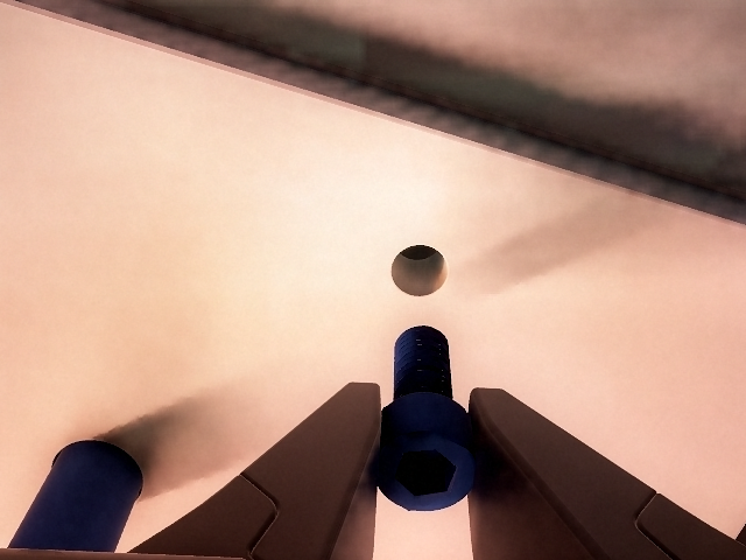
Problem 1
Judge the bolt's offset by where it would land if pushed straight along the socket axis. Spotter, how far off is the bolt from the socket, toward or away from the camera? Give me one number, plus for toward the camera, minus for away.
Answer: -5 mm
